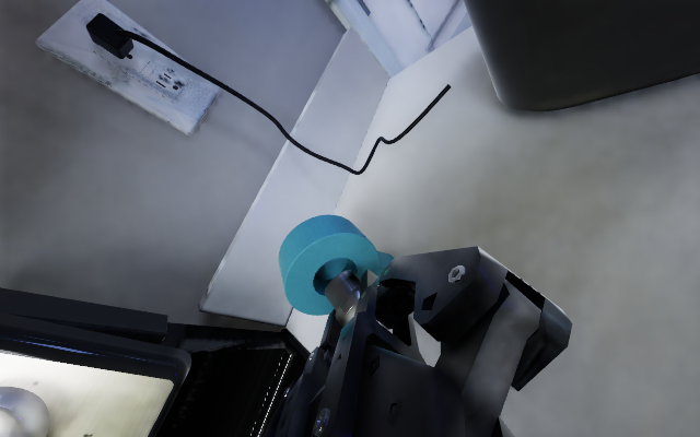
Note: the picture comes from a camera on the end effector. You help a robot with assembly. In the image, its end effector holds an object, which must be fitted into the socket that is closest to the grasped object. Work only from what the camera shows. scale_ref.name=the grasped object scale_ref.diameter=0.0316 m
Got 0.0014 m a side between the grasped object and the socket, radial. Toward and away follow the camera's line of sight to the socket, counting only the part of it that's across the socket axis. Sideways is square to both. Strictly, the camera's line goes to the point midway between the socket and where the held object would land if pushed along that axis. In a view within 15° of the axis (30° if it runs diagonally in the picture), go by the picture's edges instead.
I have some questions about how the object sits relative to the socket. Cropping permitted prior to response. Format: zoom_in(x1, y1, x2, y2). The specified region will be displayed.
zoom_in(290, 230, 400, 340)
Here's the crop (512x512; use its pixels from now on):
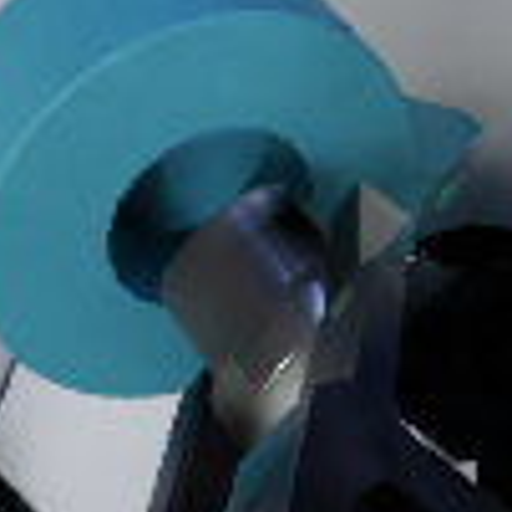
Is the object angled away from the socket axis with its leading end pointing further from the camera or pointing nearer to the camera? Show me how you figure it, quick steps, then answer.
If it were straight, the object would be seen about 46° from end-on
It's seen about 69° from end-on
Its rear end leans 69 - 46 = 23° further from the camera, so its leading end points nearer to the camera
So: Nearer
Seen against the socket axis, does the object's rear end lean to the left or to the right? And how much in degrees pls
10° right
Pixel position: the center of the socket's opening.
x=214, y=220
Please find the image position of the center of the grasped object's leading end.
x=225, y=242
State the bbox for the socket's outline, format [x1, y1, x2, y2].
[108, 127, 312, 307]
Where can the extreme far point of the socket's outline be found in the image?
x=250, y=286
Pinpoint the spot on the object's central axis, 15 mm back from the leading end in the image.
x=286, y=318
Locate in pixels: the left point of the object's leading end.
x=158, y=300
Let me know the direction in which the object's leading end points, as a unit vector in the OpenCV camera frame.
[-0.63, -0.58, 0.51]
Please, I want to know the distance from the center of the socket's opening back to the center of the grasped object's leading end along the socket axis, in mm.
5.2
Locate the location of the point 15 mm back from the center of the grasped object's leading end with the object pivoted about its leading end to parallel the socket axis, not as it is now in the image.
x=263, y=311
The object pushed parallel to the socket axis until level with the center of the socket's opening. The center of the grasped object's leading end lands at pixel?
x=213, y=221
